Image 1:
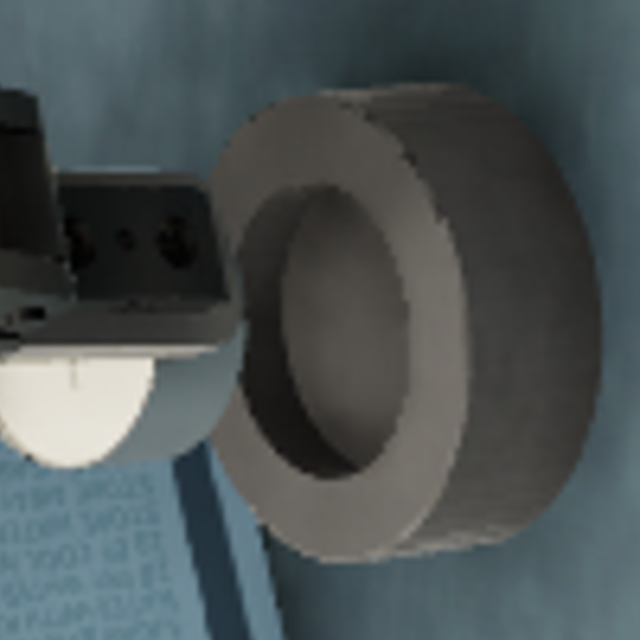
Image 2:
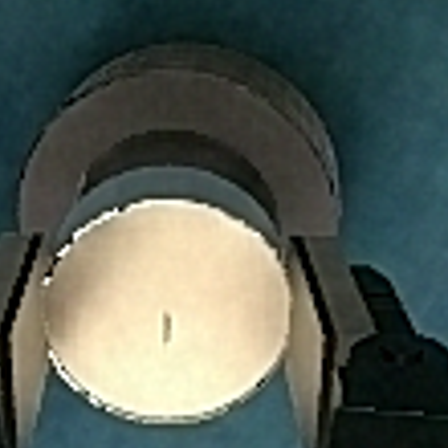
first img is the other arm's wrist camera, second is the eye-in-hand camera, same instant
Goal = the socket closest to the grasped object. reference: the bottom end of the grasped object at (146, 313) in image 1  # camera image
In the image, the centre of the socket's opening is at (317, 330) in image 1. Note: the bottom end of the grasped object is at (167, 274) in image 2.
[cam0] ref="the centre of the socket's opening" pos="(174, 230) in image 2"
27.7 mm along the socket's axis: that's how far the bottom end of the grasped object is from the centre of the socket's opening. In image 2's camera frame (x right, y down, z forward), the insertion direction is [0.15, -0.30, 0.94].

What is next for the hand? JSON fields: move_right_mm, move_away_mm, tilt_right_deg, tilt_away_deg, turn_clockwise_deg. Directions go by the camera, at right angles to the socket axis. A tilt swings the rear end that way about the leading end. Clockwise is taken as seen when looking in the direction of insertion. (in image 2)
{"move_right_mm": -1.3, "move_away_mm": 4.8, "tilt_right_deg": -8, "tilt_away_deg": 3, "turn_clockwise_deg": 0}
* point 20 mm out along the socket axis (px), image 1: (192, 345)
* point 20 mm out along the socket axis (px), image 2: (158, 276)
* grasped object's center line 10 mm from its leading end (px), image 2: (167, 303)
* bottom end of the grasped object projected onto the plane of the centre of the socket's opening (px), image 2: (188, 209)
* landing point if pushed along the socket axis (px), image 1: (320, 294)
